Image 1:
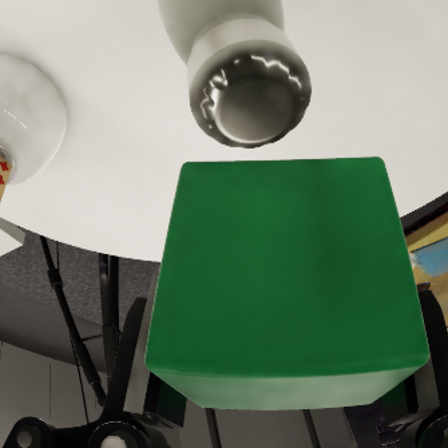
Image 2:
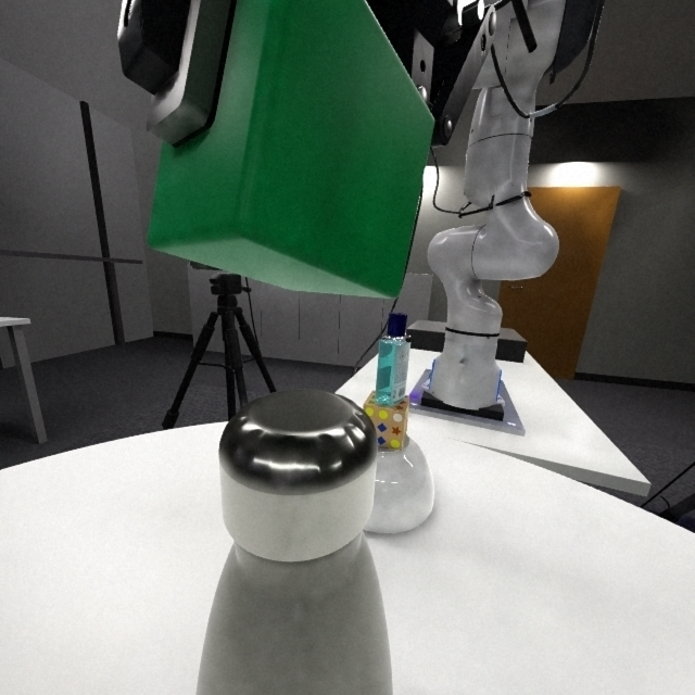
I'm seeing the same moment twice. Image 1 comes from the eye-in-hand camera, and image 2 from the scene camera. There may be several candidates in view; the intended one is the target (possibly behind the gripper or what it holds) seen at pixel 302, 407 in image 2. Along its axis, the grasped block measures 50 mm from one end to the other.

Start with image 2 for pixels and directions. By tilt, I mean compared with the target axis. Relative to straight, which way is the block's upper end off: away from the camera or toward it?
Its upper end is off away from the camera.

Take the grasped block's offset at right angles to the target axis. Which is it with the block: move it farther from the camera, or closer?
Move it closer to the camera, 9 mm.

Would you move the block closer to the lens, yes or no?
Yes

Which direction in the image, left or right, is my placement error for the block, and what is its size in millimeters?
Left, 7 mm

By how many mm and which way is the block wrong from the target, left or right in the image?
7 mm left

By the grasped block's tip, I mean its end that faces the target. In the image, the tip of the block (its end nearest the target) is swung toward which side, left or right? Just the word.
left

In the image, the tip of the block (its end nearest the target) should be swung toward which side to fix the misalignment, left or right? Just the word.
right

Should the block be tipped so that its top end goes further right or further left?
left
